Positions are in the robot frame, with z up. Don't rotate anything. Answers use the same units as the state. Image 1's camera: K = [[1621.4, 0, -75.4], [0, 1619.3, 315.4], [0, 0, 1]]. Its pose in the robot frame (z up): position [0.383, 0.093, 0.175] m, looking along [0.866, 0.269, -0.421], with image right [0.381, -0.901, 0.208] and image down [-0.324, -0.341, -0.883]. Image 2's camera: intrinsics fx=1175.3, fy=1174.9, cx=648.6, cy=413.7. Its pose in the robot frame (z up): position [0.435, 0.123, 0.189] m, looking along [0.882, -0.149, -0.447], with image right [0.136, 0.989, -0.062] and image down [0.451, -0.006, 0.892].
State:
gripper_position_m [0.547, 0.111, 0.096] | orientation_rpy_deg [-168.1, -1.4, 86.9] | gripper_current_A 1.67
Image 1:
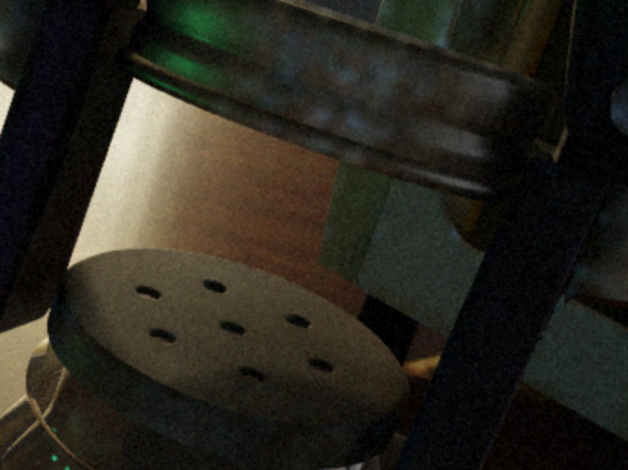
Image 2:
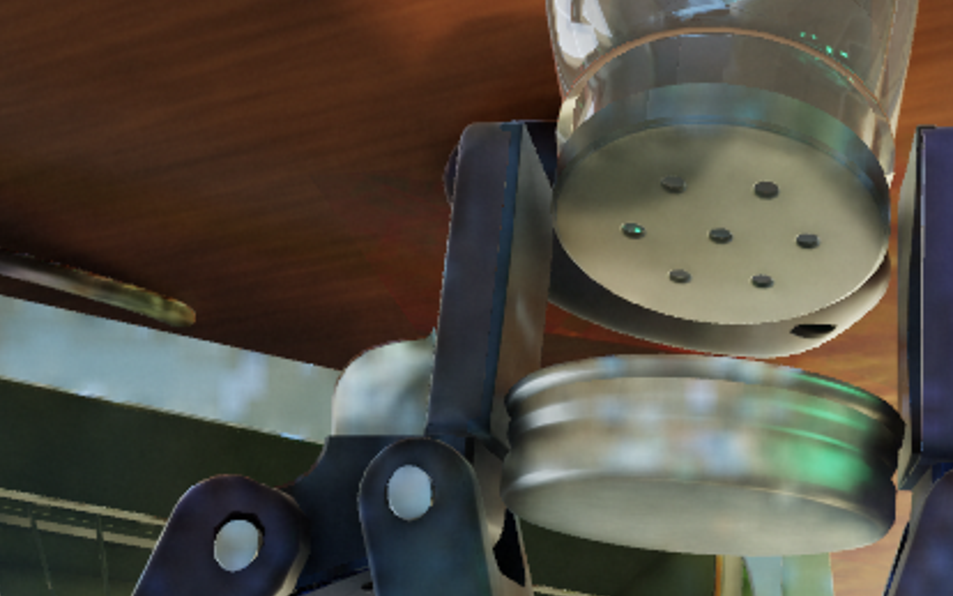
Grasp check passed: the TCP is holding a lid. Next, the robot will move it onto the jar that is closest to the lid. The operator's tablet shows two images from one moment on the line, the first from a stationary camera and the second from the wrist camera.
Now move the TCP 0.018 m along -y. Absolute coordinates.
[0.547, 0.093, 0.096]
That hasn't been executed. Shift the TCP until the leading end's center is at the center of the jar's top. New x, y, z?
[0.545, 0.112, 0.072]
